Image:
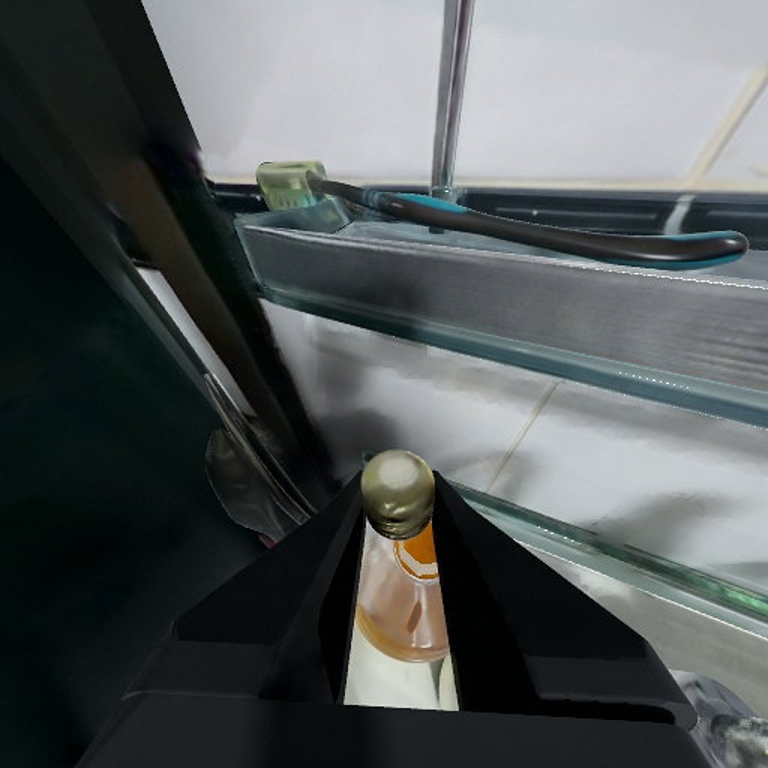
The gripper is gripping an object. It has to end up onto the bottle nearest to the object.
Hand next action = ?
Shift the object 12.8 mm right and 8.2 mm closer to the camera. Then push it straight on.
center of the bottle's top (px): (426, 534)
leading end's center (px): (398, 501)
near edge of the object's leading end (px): (391, 540)
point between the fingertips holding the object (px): (398, 481)
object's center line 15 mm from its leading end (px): (398, 486)
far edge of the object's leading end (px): (404, 469)
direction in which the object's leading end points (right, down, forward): [0.04, 0.71, 0.70]
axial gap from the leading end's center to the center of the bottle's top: 5.2 mm
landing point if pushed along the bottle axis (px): (398, 506)
